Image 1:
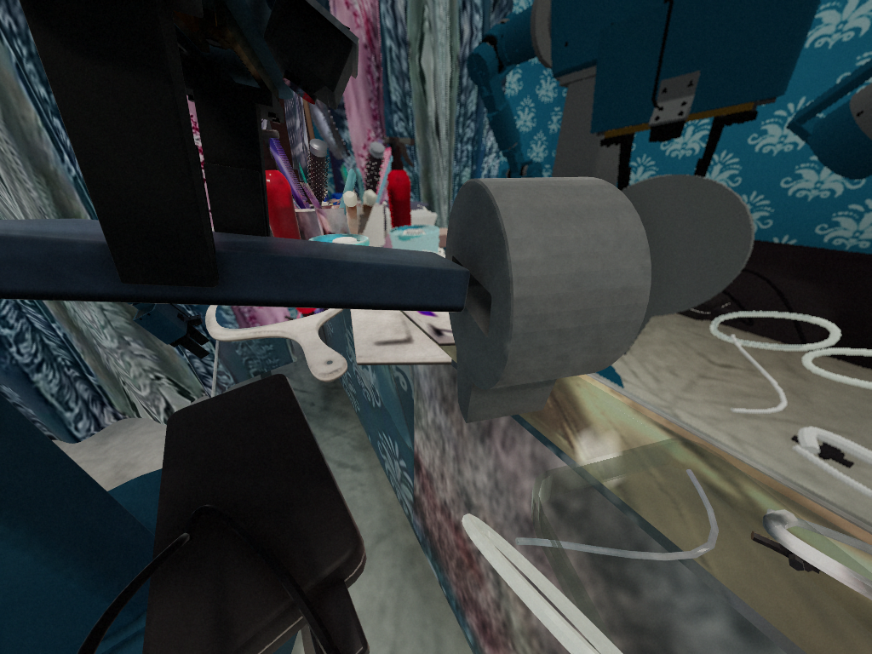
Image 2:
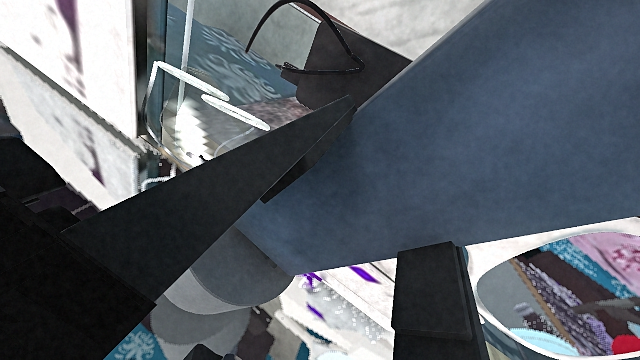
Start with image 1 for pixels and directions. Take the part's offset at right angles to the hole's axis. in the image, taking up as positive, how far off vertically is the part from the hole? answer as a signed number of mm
+7.5 mm

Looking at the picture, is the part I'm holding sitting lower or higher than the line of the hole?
higher

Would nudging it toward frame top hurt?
Yes

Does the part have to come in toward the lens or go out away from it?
in

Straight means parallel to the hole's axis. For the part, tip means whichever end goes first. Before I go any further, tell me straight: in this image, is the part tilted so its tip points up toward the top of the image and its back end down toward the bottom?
No

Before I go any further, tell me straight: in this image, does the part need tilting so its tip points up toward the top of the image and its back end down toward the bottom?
Yes

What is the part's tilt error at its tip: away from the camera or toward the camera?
The tip is off by 6° away from the camera.

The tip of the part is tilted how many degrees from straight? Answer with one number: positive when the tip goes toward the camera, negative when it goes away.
-6°

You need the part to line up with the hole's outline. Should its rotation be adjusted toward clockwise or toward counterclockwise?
It should be adjusted toward clockwise.
